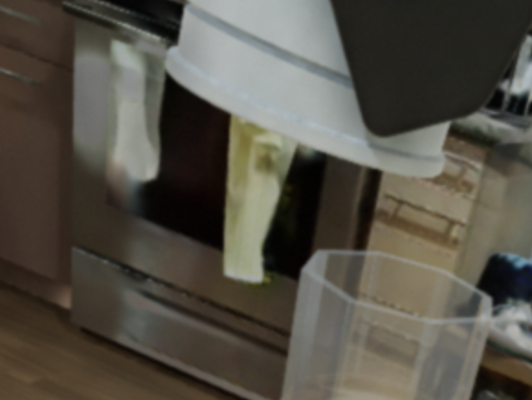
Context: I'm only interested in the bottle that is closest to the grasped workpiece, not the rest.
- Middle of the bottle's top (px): [403, 283]
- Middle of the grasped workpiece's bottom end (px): [311, 121]
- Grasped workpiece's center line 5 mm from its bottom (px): [323, 77]
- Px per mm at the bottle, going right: 7.8
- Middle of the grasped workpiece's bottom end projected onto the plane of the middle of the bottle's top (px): [290, 254]
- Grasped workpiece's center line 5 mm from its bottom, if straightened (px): [318, 75]
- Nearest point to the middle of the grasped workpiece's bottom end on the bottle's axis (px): [432, 157]
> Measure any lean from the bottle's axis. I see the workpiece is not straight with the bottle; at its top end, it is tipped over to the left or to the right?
It is tipped to the right.
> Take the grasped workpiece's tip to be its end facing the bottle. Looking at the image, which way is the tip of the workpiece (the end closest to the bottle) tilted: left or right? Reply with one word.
left
